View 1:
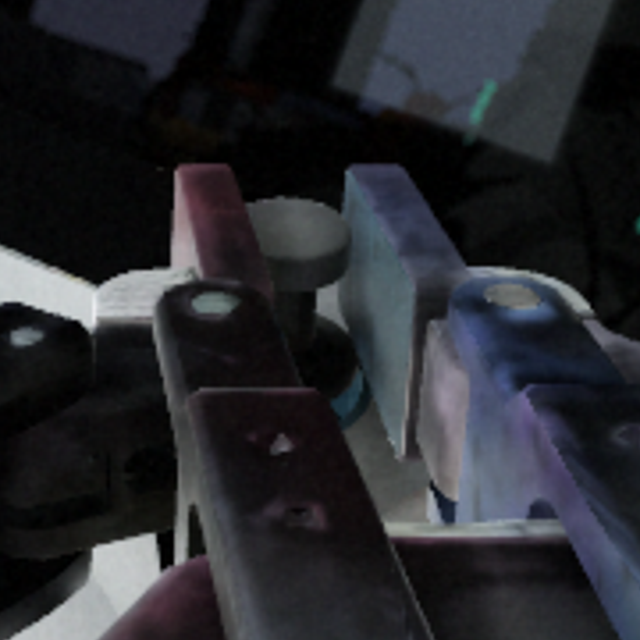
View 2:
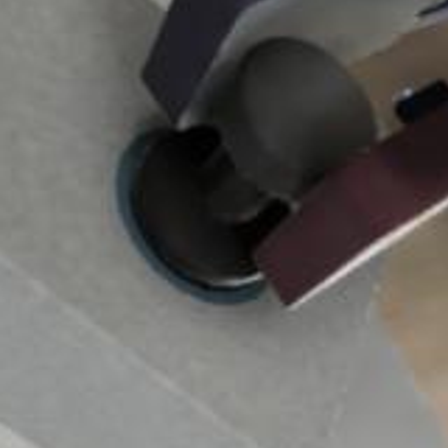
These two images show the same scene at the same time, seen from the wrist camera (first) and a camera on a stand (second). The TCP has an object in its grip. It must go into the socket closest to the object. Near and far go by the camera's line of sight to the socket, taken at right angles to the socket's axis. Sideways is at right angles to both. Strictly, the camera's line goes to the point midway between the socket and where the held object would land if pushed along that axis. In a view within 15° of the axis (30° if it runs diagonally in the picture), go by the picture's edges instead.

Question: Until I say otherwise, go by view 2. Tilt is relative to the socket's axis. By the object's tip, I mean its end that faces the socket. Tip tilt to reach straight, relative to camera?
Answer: 8° toward the camera.

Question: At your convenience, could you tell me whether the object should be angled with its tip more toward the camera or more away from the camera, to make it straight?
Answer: Toward

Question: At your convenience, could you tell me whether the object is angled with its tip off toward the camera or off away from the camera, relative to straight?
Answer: Away
